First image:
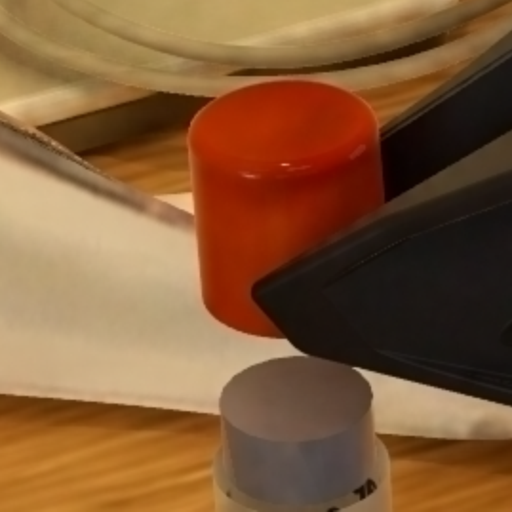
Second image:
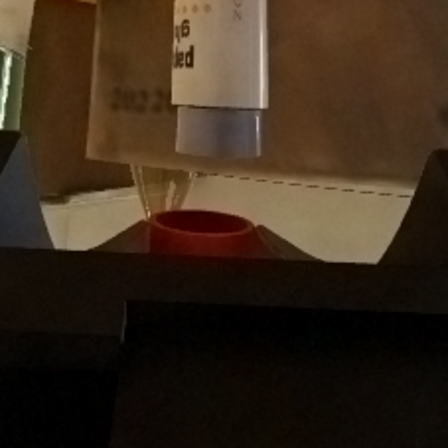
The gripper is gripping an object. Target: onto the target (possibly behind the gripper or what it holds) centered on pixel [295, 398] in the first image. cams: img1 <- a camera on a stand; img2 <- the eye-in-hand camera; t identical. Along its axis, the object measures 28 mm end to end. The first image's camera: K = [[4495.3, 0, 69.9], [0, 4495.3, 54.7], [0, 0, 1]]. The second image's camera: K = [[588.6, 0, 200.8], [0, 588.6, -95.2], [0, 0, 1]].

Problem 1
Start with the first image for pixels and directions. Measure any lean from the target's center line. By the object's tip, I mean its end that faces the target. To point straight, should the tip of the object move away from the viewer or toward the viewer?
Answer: away
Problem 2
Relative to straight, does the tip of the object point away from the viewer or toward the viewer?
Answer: toward
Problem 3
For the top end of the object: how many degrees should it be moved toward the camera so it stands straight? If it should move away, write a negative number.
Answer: +2°
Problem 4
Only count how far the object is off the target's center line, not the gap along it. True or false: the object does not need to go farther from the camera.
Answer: True
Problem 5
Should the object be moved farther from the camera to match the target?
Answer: No
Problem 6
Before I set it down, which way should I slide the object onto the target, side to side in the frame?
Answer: Left
